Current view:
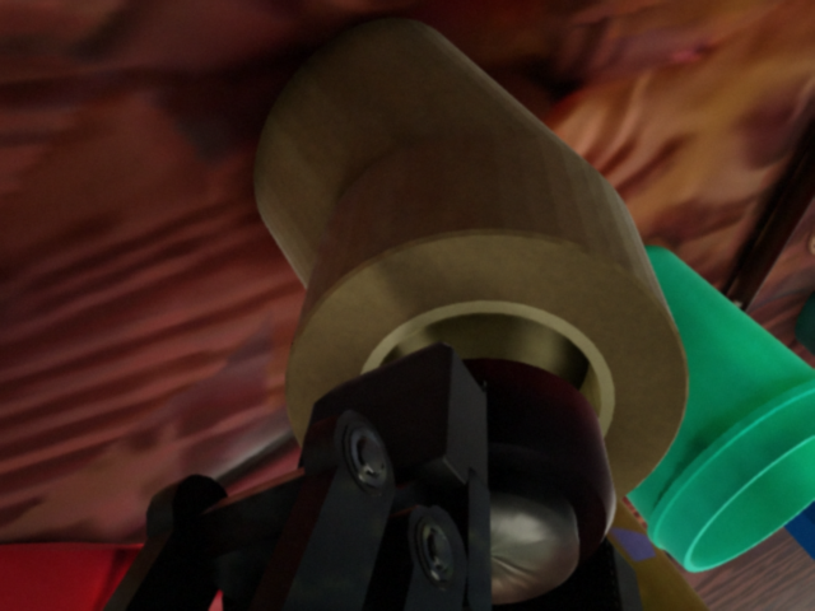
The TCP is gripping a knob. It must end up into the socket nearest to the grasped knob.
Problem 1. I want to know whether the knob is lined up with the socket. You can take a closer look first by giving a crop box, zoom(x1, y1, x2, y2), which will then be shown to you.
zoom(190, 121, 680, 611)
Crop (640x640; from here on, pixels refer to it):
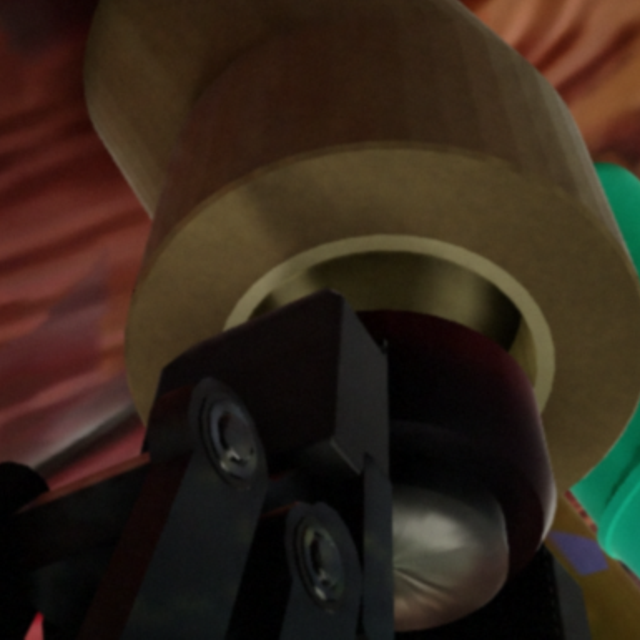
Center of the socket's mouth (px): (383, 375)
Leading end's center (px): (389, 416)
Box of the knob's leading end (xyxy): [245, 309, 538, 507]
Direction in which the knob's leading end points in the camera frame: [0.10, -0.62, 0.77]
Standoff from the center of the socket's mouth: 6.0 mm
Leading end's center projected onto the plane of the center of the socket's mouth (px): (387, 376)

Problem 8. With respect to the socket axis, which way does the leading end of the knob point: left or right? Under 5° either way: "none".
none

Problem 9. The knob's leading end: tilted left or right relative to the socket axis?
Right

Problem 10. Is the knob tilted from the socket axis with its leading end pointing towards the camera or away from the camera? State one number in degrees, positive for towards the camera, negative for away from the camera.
+5

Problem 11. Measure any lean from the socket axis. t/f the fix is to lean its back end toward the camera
true
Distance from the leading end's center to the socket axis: 0.4 mm
